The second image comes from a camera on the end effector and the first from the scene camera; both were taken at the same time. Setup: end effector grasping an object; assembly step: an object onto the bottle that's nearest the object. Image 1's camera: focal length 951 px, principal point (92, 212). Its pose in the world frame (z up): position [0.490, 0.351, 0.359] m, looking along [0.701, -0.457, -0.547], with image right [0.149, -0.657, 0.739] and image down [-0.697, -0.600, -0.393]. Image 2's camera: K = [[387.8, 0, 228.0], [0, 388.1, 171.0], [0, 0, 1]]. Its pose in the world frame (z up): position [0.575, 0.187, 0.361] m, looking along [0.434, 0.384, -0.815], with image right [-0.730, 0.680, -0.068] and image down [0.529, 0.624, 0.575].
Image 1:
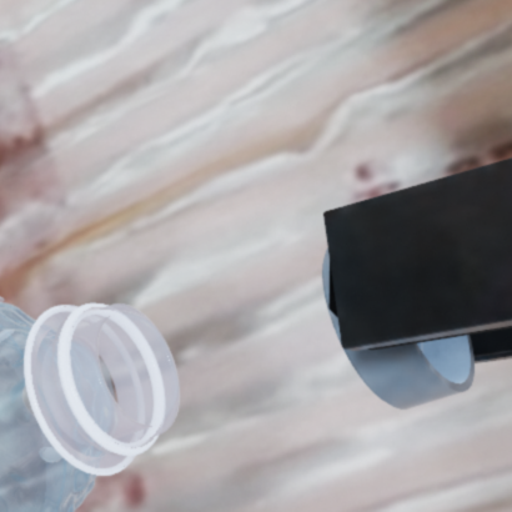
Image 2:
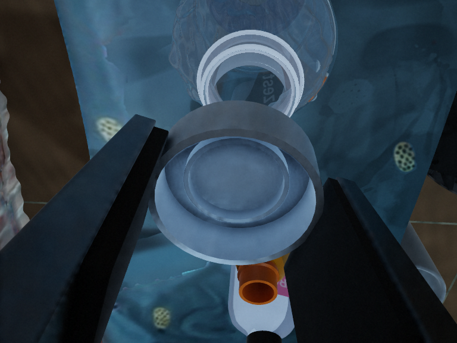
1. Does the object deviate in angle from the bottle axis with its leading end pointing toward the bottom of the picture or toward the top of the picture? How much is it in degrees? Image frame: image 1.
0°
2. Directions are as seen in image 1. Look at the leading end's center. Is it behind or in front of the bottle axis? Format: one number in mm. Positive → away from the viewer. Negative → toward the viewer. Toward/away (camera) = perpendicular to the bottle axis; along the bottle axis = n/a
2
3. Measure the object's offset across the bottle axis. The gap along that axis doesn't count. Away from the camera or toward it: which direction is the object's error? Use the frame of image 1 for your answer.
Away from the camera.
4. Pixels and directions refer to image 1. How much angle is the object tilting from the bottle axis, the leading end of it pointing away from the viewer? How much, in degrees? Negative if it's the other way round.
1
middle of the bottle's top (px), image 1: (137, 367)
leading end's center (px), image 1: (369, 323)
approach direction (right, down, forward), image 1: [-0.74, 0.39, 0.55]
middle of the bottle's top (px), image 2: (248, 102)
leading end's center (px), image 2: (236, 169)
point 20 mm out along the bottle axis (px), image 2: (247, 130)
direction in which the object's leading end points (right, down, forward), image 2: [0.06, -0.58, 0.81]
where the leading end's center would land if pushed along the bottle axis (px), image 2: (244, 79)
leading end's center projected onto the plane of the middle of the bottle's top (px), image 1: (155, 401)
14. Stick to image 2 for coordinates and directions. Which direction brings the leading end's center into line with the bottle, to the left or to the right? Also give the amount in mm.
2 mm right
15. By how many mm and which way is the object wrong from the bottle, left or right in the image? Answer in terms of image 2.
2 mm left
